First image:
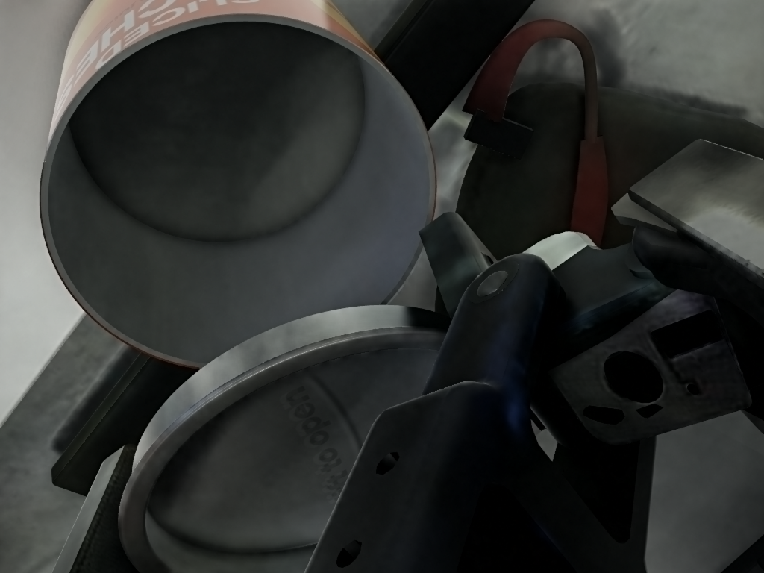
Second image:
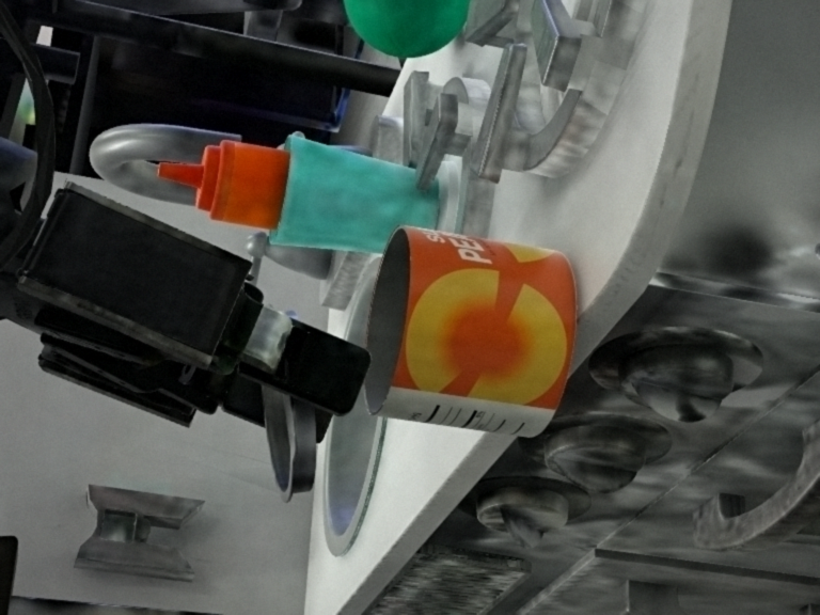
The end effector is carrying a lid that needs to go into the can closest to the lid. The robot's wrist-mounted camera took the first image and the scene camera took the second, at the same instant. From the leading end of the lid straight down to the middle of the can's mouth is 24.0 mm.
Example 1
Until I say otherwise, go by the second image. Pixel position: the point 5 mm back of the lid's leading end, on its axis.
[284, 402]
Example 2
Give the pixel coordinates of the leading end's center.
[299, 400]
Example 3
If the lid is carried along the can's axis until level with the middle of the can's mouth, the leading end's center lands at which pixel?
[369, 411]
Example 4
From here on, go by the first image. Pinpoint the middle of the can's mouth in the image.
[249, 211]
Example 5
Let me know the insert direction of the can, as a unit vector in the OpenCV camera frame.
[-0.24, -0.51, 0.82]
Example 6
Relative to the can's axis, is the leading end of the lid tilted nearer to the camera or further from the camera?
nearer
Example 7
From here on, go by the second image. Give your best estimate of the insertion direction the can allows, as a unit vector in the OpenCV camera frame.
[0.97, 0.16, 0.20]
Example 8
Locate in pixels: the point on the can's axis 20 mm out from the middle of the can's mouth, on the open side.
[328, 310]
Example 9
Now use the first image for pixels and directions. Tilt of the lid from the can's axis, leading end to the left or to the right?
left
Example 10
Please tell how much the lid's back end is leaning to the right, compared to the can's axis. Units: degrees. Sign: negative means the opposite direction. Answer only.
+4.5
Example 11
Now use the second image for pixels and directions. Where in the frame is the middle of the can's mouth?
[387, 320]
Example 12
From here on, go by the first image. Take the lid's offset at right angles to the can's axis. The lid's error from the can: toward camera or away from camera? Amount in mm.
Away from camera, 31.3 mm.
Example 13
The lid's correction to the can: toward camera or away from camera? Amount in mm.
Toward camera, 31.3 mm.
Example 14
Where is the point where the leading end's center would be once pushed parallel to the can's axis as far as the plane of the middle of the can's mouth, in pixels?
[300, 356]
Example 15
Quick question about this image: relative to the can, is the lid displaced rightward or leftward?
It's displaced rightward.
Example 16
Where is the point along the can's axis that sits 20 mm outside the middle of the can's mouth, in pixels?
[265, 272]
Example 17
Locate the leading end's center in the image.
[324, 442]
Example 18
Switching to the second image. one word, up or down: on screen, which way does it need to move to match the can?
up
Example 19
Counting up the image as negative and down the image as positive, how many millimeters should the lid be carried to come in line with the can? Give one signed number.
-30.7 mm
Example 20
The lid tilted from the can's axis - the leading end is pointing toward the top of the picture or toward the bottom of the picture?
up
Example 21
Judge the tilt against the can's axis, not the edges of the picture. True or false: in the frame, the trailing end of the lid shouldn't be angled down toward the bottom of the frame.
True
